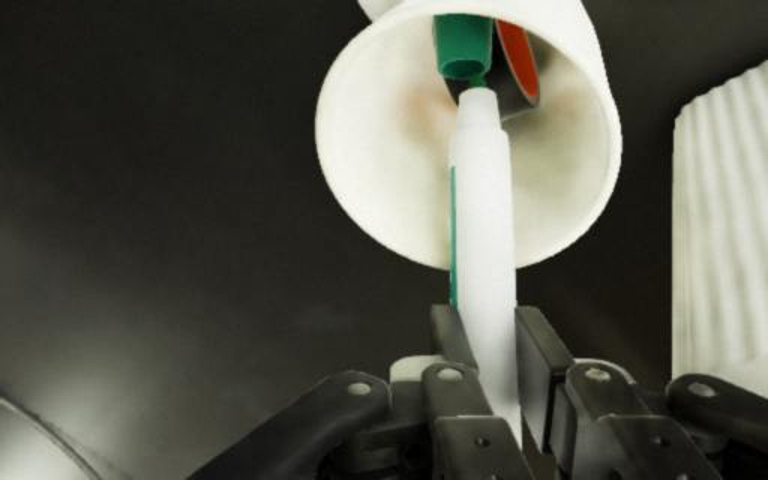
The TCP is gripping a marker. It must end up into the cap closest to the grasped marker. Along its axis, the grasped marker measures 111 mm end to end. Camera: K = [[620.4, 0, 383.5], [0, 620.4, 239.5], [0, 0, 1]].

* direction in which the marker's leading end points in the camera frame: [0.02, -0.96, 0.27]
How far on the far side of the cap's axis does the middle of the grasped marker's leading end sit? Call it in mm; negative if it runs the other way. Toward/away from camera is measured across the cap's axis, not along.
-3
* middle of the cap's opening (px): (463, 69)
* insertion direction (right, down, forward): [0.03, -0.99, 0.16]
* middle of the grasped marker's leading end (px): (477, 75)
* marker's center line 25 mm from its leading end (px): (479, 150)
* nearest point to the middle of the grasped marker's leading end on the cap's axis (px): (463, 79)
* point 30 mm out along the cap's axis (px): (463, 161)
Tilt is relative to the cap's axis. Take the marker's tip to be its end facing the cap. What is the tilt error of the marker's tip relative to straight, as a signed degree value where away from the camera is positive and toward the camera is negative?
+6°
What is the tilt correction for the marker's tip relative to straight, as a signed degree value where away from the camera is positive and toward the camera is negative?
-6°
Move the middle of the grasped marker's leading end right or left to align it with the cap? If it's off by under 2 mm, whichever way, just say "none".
left
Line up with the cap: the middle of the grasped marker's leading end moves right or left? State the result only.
left
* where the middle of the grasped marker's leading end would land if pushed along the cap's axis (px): (477, 64)
